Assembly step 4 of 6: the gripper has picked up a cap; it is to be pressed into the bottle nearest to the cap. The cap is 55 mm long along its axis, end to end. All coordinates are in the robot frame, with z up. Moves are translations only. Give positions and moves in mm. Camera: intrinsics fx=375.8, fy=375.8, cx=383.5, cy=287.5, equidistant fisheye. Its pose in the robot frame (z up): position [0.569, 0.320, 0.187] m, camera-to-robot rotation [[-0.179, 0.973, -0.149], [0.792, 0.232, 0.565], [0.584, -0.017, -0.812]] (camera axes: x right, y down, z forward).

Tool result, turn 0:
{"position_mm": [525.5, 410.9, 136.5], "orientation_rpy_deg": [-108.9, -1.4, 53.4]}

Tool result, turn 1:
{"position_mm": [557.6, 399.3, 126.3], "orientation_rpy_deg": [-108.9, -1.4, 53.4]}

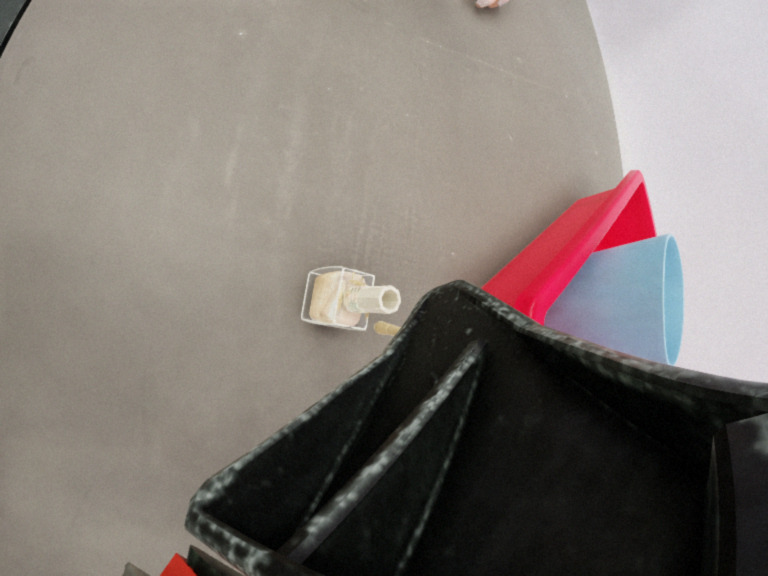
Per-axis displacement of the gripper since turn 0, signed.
[32.1, -11.6, -10.2]
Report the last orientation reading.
[-108.9, -1.4, 53.4]
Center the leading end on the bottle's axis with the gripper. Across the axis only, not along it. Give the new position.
[545.6, 410.0, 126.3]
